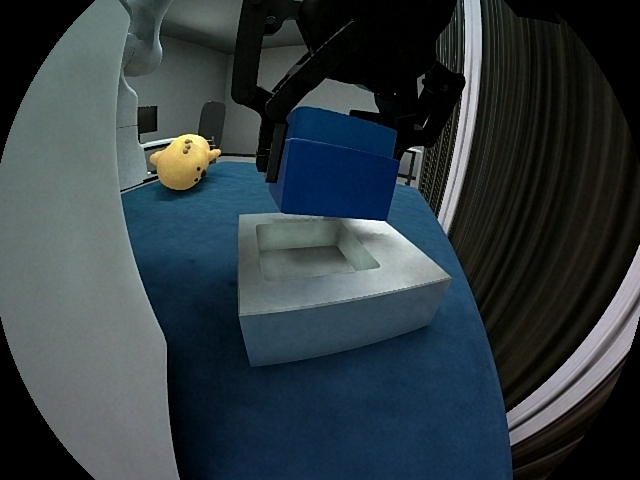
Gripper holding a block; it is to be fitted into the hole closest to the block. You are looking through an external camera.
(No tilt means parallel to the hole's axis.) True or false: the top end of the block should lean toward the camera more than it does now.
True
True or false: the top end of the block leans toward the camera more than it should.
False
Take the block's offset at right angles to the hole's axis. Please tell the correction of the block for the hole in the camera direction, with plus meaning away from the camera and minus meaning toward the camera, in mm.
-17.4 mm
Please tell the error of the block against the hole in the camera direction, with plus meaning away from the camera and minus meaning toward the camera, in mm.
+17.4 mm
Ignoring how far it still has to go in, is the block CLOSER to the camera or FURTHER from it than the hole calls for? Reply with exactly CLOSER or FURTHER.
FURTHER
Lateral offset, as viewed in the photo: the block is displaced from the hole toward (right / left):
Right
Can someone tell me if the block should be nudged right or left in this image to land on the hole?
It should be nudged left.
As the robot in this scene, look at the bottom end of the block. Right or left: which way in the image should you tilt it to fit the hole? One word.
right
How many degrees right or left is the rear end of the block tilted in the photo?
4.0° right.
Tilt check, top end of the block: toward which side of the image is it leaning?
Right
